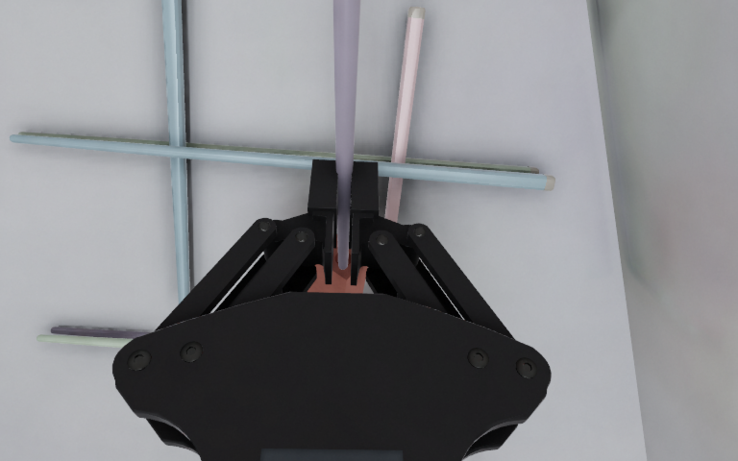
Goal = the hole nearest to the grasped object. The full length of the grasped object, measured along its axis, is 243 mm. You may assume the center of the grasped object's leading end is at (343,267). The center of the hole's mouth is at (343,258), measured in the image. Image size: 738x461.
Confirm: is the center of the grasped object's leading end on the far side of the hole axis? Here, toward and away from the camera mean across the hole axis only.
No
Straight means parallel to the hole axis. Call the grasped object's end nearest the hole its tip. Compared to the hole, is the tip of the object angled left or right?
Right.
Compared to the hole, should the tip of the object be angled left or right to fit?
Left.
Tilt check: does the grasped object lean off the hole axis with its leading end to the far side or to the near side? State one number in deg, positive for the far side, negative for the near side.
0
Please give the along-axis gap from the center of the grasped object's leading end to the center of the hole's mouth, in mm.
2.1
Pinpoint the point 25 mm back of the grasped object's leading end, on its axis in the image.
(343,224)
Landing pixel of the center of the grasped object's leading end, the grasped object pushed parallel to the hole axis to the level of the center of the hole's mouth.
(342,270)
